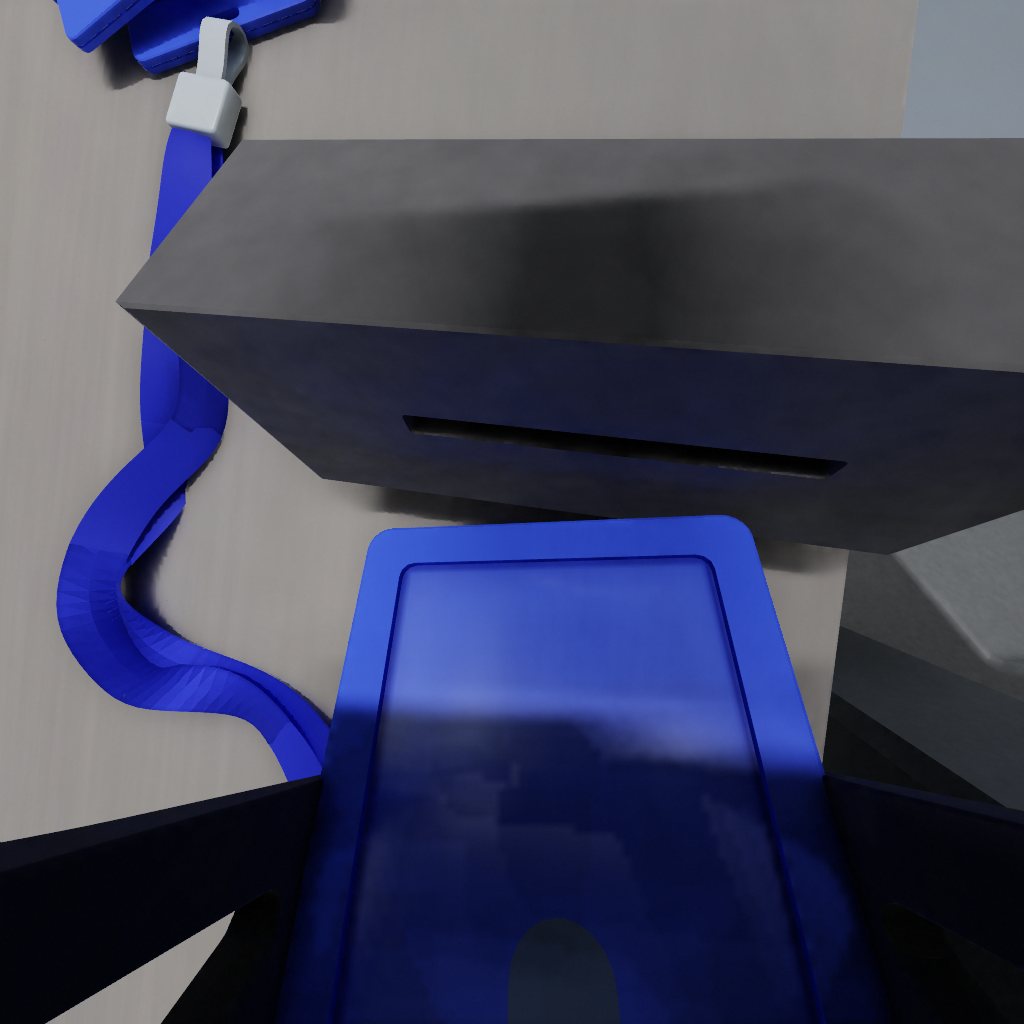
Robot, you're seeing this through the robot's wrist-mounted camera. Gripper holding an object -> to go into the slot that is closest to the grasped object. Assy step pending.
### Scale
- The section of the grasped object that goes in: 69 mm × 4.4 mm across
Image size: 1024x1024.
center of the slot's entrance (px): [605, 445]
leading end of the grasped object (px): [548, 525]
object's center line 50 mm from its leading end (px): [558, 878]
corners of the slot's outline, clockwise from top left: [400, 414], [851, 462], [825, 479], [410, 433]
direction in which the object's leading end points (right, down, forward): [0.02, -0.88, 0.47]
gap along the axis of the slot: 11 mm
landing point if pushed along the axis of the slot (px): [555, 476]
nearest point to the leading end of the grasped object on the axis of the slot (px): [598, 503]

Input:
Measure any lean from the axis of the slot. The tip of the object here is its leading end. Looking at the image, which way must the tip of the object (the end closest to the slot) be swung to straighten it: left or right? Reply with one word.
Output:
right

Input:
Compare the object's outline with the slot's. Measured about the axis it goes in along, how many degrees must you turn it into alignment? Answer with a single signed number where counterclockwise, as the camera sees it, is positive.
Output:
-3.4 degrees

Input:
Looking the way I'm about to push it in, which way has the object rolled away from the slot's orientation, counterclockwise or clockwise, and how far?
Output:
Counterclockwise, 3.4°.

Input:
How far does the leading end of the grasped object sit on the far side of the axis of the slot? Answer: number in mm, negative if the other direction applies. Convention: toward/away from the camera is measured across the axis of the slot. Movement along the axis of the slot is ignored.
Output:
13

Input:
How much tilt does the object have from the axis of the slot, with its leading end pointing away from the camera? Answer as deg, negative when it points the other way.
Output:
5.3

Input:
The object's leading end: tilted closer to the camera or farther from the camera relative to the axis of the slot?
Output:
farther
